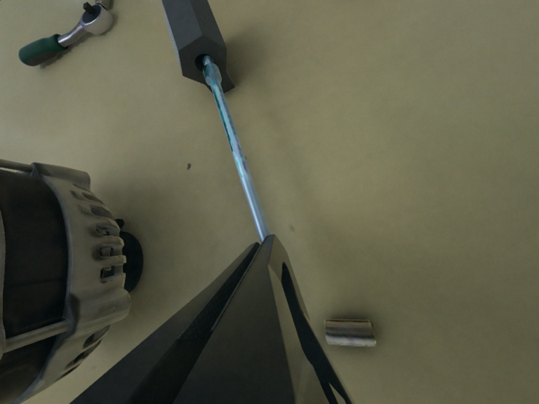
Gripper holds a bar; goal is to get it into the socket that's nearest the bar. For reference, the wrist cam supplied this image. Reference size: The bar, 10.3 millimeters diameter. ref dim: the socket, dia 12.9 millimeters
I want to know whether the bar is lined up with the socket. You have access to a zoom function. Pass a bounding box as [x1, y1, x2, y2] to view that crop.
[150, 10, 250, 110]
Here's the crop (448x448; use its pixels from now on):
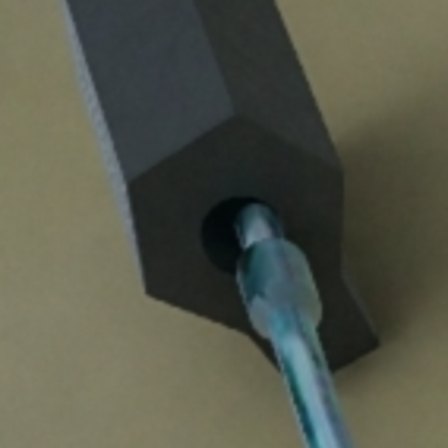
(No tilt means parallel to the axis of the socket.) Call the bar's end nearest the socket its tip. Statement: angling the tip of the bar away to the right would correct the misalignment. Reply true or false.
false
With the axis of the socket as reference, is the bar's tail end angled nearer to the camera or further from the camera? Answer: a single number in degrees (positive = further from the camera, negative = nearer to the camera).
0.5
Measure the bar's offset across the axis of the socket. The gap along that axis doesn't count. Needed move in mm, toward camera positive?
-3 mm
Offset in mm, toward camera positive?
3 mm
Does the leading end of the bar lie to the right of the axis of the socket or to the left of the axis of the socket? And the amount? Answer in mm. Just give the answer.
3 mm right
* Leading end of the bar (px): (255, 219)
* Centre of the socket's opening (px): (244, 238)
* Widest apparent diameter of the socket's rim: 86 px
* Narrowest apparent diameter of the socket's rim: 80 px
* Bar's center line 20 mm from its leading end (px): (289, 323)
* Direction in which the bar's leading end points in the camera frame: [-0.32, -0.92, 0.24]
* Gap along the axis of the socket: 1 mm
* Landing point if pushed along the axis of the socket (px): (253, 214)
